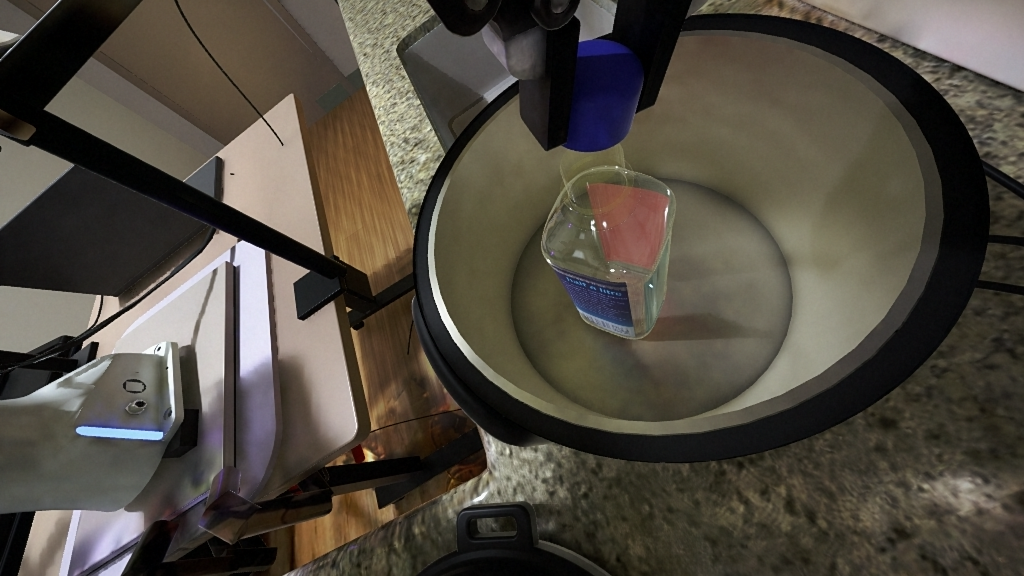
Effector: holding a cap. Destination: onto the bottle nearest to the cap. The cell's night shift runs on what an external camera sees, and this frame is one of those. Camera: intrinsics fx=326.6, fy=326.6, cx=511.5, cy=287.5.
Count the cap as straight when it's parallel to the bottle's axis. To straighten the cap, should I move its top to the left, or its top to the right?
Top to the left
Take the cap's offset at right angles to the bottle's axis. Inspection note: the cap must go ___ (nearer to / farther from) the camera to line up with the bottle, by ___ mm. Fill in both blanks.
Nearer to, 3.8 mm
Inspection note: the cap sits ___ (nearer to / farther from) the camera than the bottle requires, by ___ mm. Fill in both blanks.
Farther from, 3.8 mm
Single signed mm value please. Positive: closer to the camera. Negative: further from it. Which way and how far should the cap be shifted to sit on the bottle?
3.8
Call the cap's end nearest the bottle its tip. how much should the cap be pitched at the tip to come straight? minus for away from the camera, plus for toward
+3°
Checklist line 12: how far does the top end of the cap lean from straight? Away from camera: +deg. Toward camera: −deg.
-3°
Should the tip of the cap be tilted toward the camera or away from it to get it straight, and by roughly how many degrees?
Toward the camera, 3°
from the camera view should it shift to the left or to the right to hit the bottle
to the left
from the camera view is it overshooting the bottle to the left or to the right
to the right
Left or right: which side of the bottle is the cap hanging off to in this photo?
right
